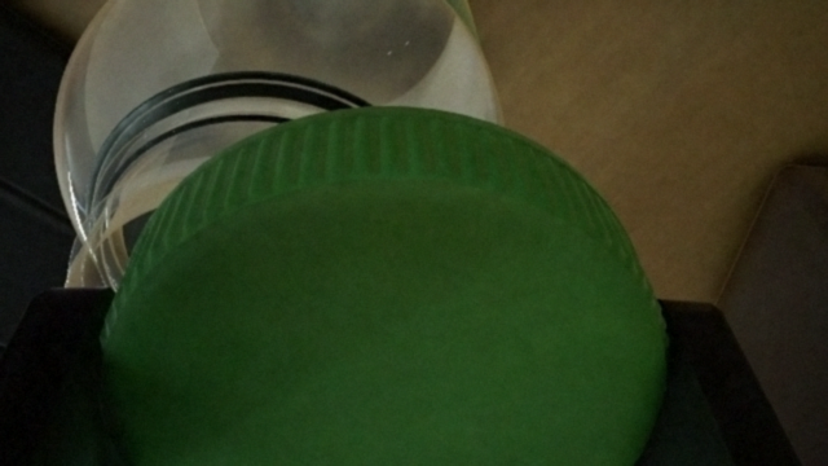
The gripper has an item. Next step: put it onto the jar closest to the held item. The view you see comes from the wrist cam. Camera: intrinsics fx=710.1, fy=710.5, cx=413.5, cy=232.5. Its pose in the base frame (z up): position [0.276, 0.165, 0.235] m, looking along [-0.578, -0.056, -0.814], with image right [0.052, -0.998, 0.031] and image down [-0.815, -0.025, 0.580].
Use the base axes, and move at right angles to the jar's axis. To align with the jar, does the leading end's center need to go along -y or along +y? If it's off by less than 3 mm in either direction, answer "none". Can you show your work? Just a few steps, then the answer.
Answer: Move right ≈ -16.6 mm, along [-0.11, -0.99, 0.00]
Move farther from the camera ≈ 10.1 mm, along [-0.99, 0.11, 0.00]
y: -16.6 × -0.99 + 10.1 × 0.11 = 17.5 mm
So: +y

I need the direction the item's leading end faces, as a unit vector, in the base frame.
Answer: [-0.03, 0.02, -1.00]

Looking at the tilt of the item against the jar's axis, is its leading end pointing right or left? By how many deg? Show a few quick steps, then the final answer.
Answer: Leading end at (386, 343)
10 mm back along its center line: (389, 409)
If it were straight, that would be at (386, 411)
The difference has a component of 1.6 px right
At about 9.47 px/mm, that's 1.6 / 9.47 = 0.2 mm
Its rear end leans asin(0.2 / 10) = 1° that way, so its leading end points left
So: Left, 1°

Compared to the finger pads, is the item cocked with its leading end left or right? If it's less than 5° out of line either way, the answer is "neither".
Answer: neither

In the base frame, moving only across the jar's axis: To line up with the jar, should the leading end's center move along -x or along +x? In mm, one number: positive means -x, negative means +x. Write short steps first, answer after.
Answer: Move right ≈ -16.6 mm, along [-0.11, -0.99, 0.00]
Move farther from the camera ≈ 10.1 mm, along [-0.99, 0.11, 0.00]
x: -16.6 × -0.11 + 10.1 × -0.99 = -8.2 mm
So: 8.2

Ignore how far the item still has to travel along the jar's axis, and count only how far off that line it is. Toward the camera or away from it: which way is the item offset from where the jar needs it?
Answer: Toward

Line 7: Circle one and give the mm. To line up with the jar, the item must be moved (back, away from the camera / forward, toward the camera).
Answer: Back, away from the camera, 10.1 mm

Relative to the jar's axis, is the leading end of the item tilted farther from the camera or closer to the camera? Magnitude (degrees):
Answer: Farther, 2°

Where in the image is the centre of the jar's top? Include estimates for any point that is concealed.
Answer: (251, 340)

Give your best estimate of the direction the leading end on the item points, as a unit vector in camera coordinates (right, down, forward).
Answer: [-0.05, -0.55, 0.83]

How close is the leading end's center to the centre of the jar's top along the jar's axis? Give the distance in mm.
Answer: 8.6 mm

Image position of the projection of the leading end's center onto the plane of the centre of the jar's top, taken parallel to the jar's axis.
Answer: (386, 295)
